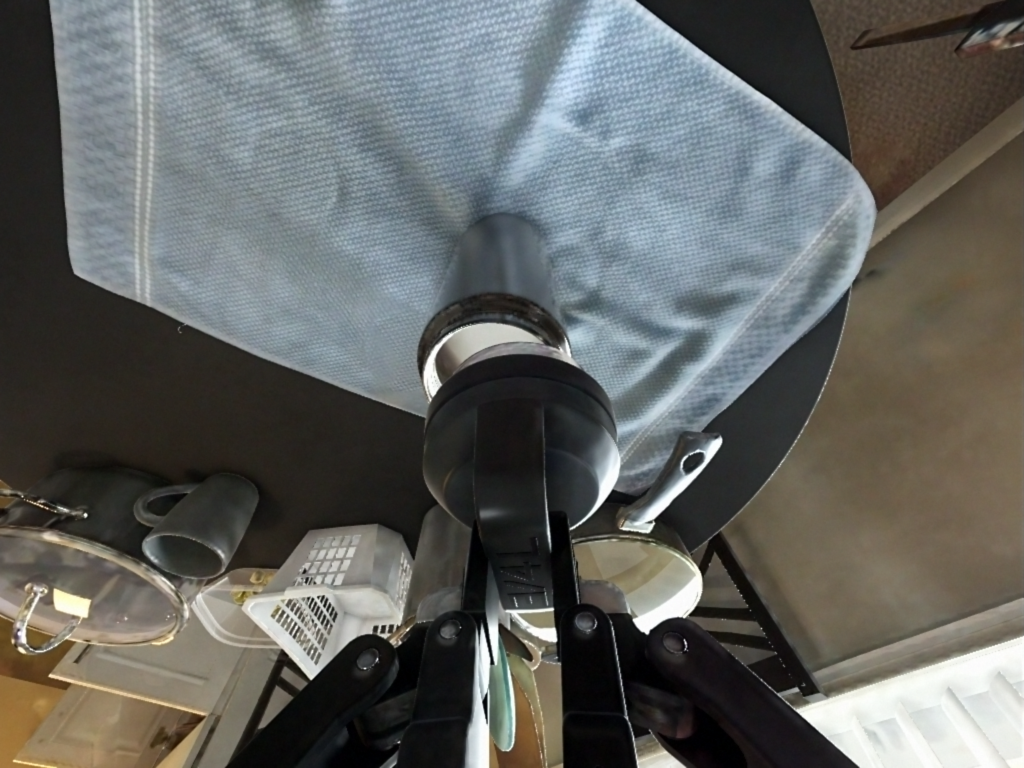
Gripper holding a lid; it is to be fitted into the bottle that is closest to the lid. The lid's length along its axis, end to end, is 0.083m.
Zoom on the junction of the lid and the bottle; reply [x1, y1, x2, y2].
[240, 230, 760, 750]
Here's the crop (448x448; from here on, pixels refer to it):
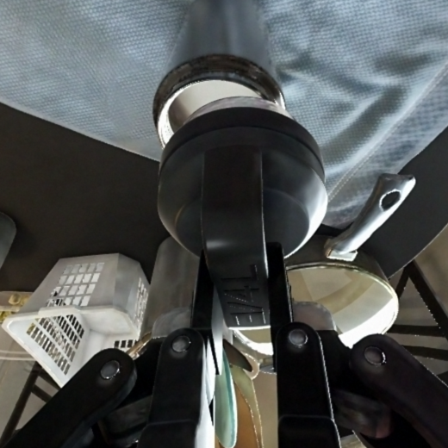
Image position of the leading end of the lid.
[240, 150]
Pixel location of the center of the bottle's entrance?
[218, 134]
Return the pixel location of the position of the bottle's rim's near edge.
[218, 80]
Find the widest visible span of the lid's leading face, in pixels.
127 px
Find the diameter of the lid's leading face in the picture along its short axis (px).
97 px
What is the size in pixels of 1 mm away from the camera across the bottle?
1.4
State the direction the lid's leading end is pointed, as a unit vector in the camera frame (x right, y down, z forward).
[0.00, -0.60, 0.80]
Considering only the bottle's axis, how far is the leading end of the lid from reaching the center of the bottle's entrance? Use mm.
24 mm
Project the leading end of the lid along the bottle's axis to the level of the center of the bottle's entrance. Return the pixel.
[239, 125]
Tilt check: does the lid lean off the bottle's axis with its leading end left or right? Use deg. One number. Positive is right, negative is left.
0
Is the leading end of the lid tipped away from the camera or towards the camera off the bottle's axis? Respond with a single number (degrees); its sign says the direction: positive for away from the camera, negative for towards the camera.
-3
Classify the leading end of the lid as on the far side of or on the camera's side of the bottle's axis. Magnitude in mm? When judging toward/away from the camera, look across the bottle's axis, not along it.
camera's side, 6 mm
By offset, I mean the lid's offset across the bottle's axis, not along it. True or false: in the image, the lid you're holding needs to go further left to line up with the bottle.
True
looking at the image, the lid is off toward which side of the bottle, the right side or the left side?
the right side
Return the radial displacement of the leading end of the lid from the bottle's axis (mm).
14 mm
